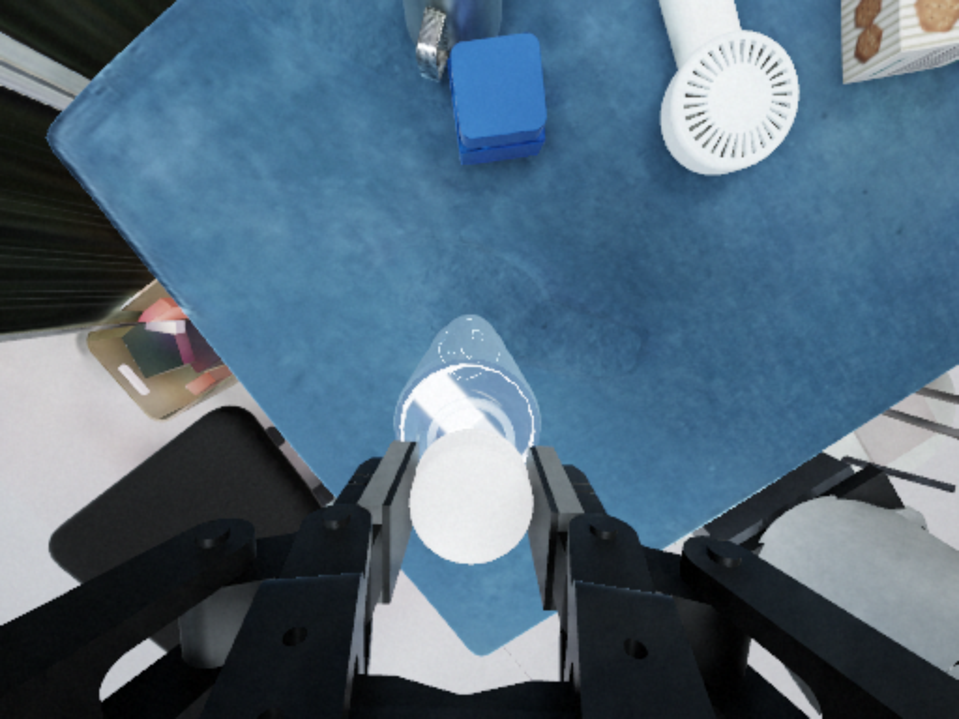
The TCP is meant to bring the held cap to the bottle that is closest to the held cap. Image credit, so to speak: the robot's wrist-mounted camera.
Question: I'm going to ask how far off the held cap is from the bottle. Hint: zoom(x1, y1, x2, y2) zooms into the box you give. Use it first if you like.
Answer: zoom(340, 300, 560, 520)
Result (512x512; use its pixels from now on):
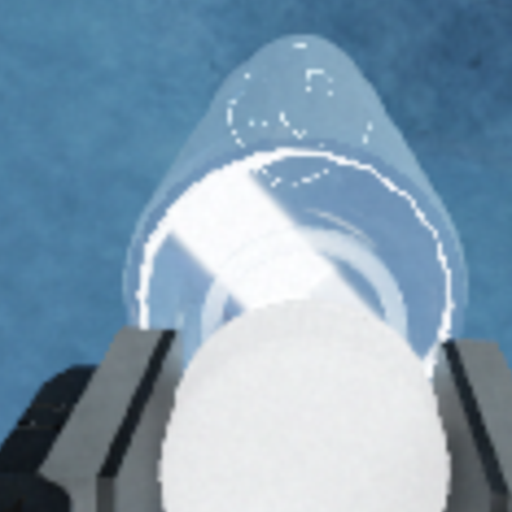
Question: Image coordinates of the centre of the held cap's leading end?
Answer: (305, 426)
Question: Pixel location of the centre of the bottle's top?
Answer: (304, 332)
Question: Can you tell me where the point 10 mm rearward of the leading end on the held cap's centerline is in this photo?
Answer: (305, 461)
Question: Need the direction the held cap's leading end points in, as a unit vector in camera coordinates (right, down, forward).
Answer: [-0.02, -0.10, 1.00]
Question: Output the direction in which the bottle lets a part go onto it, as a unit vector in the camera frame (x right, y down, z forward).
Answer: [-0.01, -0.18, 0.98]
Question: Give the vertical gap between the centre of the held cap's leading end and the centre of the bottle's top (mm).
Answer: 30.6 mm
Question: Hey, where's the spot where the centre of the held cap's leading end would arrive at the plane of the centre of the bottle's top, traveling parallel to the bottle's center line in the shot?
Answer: (306, 332)
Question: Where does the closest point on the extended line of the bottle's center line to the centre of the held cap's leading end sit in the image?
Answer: (302, 426)
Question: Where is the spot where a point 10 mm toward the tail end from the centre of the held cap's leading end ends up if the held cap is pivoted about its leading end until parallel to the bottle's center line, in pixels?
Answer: (305, 468)
